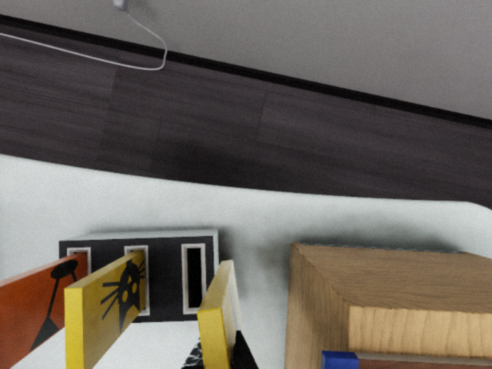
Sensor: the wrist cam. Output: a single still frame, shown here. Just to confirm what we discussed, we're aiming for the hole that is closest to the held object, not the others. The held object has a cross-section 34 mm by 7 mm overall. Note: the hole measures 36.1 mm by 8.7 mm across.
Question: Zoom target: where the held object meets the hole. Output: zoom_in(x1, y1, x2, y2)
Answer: zoom_in(130, 169, 330, 369)
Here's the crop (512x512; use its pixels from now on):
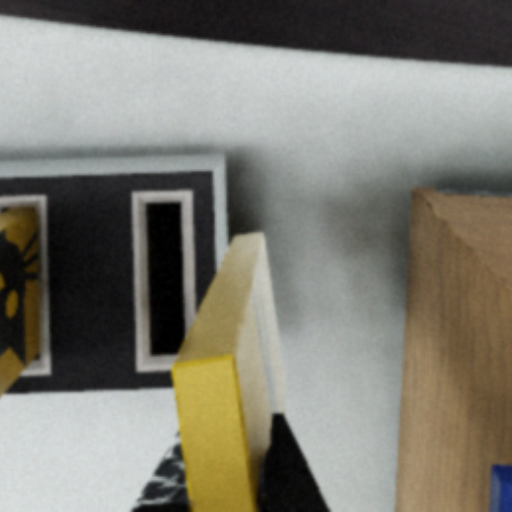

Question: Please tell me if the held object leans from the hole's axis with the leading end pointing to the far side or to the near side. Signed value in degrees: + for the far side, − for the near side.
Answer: 5

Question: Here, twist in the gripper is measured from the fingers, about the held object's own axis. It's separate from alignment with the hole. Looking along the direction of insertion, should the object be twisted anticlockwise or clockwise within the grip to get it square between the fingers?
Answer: clockwise

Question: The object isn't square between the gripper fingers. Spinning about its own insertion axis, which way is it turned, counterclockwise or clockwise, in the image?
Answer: counterclockwise

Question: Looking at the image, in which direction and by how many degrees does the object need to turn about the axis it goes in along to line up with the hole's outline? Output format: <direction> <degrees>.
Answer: clockwise 7

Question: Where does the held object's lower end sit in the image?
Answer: [259, 309]

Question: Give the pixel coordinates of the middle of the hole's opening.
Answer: [164, 280]

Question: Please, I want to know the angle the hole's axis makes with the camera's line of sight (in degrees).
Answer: 19 degrees

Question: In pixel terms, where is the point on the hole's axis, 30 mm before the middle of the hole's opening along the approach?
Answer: [138, 326]

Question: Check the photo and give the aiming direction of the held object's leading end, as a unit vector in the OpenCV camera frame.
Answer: [-0.01, 0.10, 0.99]

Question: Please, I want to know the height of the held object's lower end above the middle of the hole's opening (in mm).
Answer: 5.9 mm

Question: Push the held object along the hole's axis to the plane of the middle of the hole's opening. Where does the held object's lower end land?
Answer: [260, 301]

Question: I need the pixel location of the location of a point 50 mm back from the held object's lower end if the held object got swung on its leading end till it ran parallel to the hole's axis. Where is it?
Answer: [245, 413]
